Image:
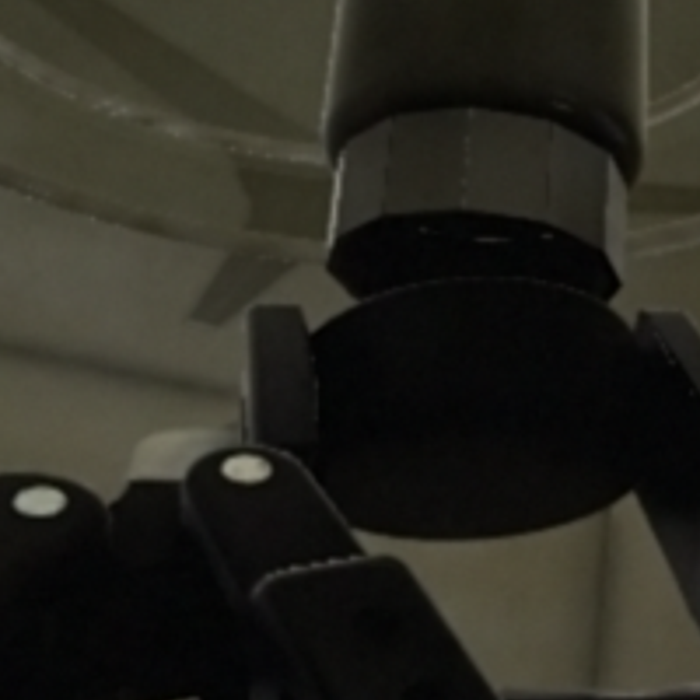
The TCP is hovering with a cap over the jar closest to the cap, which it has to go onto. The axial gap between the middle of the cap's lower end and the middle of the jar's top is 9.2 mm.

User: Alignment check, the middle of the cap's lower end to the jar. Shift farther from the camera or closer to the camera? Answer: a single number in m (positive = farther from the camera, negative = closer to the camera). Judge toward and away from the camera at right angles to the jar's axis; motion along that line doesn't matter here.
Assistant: -0.0039
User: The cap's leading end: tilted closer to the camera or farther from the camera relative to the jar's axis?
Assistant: Farther
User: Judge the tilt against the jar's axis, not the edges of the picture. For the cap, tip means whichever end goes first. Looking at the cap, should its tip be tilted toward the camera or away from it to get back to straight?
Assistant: toward
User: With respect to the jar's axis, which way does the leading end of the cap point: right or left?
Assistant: Left
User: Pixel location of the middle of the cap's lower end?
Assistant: [465, 357]
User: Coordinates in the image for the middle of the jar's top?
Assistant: [472, 277]
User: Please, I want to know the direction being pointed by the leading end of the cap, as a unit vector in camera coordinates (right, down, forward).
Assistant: [0.00, -0.90, 0.43]
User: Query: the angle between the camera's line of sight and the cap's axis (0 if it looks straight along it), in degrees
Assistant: 63.3 degrees
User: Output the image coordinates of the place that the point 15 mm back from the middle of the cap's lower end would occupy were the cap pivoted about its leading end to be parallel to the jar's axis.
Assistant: [455, 473]
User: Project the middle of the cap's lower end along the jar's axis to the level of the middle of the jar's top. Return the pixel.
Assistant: [471, 289]
